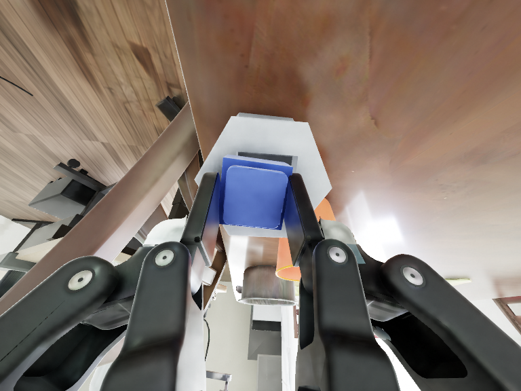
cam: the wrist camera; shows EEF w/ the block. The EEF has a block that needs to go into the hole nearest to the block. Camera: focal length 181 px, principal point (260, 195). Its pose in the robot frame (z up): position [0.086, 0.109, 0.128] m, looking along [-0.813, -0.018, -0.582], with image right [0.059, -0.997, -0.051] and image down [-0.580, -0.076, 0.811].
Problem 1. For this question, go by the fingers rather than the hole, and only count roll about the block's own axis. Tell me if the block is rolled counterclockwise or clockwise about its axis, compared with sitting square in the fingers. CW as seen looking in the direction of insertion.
Clockwise
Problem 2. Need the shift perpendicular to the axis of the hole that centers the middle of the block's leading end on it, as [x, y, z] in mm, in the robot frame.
[0.7, -6.8, -0.9]
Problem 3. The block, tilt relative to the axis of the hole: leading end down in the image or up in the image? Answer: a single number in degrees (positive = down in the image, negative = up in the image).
2
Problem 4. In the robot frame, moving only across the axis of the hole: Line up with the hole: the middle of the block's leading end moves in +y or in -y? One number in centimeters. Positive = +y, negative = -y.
-0.68
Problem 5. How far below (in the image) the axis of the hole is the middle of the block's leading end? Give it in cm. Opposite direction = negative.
0.06
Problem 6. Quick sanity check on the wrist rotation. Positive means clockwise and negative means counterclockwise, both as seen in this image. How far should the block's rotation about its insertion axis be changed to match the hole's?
-4°
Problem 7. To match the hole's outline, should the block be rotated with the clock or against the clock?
against
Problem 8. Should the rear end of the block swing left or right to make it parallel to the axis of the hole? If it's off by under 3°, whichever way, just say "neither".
neither
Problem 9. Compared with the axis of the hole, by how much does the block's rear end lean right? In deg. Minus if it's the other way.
2
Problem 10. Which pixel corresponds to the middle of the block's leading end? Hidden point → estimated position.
(253, 186)
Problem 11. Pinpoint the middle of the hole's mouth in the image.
(264, 184)
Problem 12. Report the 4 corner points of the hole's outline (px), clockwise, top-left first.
(236, 151), (298, 156), (290, 213), (234, 210)
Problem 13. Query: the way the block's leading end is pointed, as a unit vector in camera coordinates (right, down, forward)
[-0.07, -0.28, 0.96]
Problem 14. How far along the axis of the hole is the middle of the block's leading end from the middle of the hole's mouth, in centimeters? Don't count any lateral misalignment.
0.28 cm
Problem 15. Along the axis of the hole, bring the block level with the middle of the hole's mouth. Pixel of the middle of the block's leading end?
(253, 185)
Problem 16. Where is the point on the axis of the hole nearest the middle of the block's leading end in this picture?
(265, 185)
